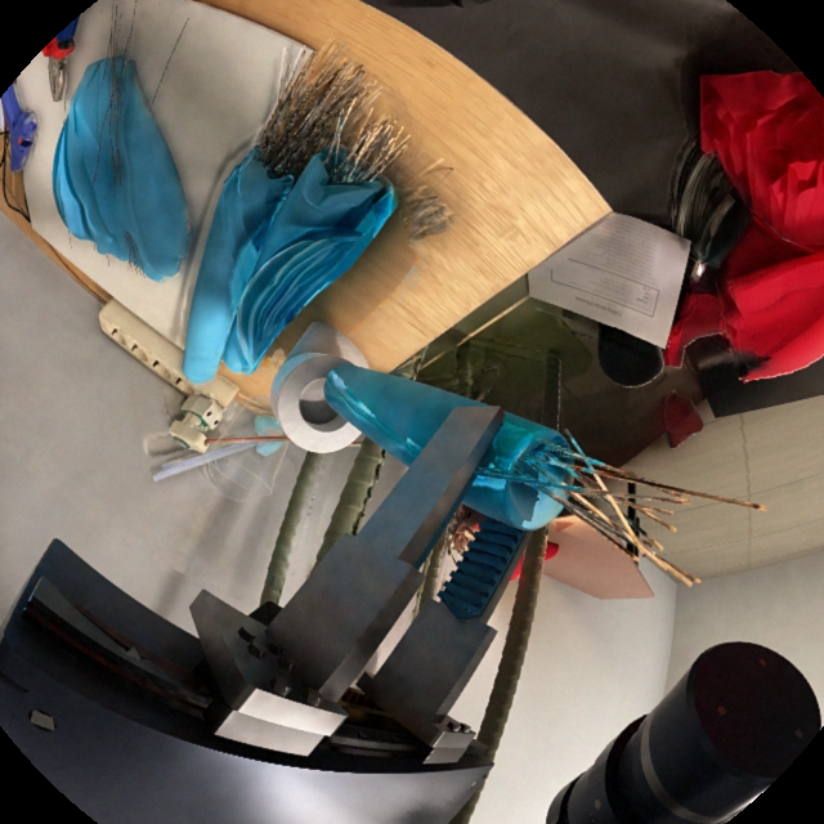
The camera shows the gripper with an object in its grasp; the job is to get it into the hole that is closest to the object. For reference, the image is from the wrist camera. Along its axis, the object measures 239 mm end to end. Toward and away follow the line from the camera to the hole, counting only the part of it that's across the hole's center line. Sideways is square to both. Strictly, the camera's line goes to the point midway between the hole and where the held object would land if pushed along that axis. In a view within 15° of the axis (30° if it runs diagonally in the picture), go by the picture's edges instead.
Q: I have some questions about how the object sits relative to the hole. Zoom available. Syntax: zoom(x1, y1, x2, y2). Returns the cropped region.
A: zoom(290, 290, 490, 490)
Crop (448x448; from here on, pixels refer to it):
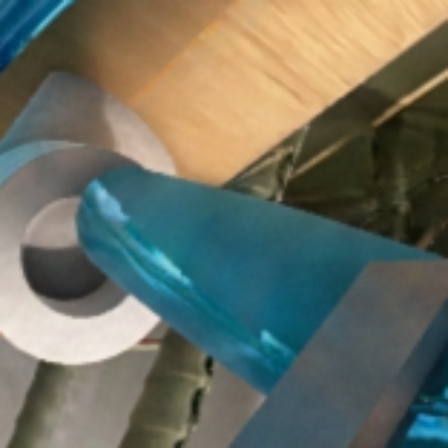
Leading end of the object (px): (130, 223)
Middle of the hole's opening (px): (82, 258)
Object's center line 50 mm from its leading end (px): (187, 252)
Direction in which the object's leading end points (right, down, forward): [-0.46, -0.21, 0.86]
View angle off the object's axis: 20°
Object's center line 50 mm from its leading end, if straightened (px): (191, 249)
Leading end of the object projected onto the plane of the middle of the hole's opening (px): (127, 221)
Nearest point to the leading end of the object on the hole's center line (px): (84, 259)
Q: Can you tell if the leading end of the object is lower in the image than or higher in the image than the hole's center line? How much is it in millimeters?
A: Higher, 17.2 mm
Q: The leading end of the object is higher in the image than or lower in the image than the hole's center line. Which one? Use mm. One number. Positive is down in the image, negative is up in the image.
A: -17.2
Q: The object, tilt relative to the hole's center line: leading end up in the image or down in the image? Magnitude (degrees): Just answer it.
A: Up, 1°
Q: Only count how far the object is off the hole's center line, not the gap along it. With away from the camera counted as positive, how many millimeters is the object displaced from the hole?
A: 7.6 mm
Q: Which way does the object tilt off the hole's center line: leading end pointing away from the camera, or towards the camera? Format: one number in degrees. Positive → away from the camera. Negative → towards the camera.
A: 1
